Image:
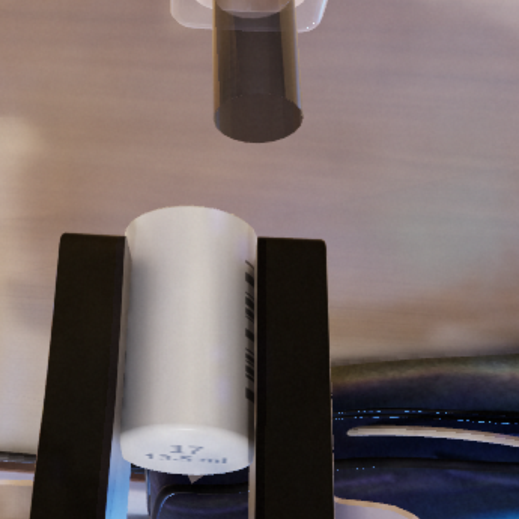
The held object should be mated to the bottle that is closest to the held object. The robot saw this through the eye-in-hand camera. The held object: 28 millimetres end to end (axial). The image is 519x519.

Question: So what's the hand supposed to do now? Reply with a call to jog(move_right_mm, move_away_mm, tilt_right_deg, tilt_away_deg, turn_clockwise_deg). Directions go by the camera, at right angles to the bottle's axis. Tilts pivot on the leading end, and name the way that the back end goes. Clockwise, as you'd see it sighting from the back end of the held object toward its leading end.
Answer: jog(9.5, 5.5, 1, 0, 0)
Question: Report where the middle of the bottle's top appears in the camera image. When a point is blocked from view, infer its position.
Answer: [257, 119]
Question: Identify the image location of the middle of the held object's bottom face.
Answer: [190, 237]
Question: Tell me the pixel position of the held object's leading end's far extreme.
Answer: [192, 267]
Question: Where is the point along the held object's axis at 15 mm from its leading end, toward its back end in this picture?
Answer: [188, 348]
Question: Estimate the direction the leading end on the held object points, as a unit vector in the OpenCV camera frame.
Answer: [0.07, -0.78, 0.62]
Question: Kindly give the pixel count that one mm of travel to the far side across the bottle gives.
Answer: 3.8
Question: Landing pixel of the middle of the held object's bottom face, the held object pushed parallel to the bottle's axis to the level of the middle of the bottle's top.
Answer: [191, 98]
